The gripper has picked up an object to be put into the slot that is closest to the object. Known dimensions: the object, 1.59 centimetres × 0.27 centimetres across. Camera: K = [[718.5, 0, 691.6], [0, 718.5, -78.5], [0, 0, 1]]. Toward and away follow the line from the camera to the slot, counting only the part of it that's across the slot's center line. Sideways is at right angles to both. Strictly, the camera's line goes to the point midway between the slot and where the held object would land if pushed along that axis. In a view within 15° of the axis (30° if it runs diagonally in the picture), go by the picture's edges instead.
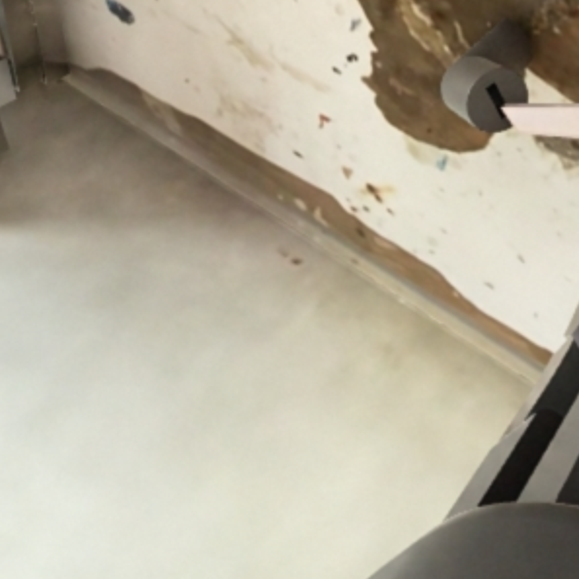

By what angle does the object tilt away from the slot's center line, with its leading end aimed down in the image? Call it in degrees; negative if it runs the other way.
10

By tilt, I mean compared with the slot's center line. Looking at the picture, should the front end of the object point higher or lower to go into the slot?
higher

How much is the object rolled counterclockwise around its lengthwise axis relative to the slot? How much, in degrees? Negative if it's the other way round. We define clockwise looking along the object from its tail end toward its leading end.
4

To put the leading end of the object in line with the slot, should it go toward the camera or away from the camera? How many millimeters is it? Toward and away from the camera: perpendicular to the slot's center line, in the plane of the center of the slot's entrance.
Toward, 4 mm

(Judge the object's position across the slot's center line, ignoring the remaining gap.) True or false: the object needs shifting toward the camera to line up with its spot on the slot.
True

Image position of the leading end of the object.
(512, 118)

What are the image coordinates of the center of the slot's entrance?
(498, 100)

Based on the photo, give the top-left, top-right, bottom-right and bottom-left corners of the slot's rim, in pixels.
(485, 88), (494, 82), (510, 112), (501, 119)

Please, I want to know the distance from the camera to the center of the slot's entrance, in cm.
39.0 cm

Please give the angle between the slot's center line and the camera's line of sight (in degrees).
22°

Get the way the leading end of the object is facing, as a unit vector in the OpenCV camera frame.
[-0.58, 0.20, 0.79]

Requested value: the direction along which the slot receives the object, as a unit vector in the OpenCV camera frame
[-0.55, 0.03, 0.84]

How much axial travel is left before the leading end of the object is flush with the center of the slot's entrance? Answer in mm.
Can't tell exactly from this far: probably 0 to 30 mm. A closer look would settle it.

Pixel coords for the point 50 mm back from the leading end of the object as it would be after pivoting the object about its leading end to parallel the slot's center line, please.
(551, 142)

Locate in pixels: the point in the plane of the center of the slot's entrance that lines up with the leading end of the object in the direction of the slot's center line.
(500, 111)
